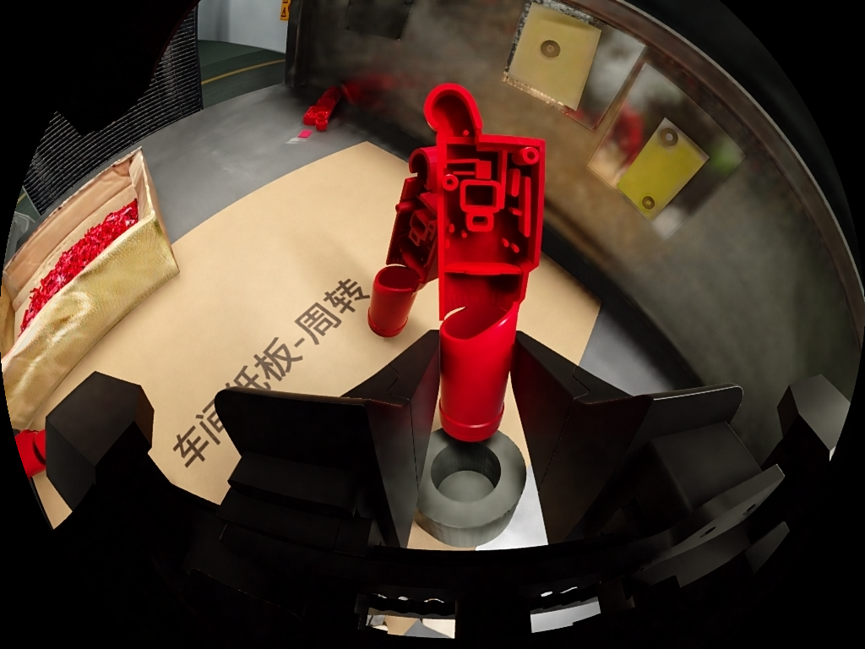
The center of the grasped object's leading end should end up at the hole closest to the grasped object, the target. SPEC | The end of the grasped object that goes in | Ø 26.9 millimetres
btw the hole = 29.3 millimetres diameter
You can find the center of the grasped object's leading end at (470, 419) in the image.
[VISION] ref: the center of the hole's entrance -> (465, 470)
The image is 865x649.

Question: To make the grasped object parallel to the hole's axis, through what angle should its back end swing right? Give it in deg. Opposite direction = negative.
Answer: -4
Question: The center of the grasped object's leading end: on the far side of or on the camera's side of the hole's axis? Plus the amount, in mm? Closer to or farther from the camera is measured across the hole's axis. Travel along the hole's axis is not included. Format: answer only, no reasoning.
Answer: Far side, 19 mm
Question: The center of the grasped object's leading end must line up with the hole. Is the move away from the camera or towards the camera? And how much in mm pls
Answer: Towards, 19 mm
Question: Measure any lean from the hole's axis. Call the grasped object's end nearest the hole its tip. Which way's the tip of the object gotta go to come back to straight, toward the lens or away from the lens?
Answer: Away
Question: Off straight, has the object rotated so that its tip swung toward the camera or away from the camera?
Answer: Toward the camera
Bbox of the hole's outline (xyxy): [430, 441, 501, 502]
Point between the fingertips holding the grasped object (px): (471, 343)
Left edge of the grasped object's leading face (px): (439, 418)
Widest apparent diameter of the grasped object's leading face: 61 px
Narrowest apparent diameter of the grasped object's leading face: 44 px
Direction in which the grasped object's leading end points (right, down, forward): [0.02, 0.87, 0.49]
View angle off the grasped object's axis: 43°
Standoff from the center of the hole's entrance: 11 mm
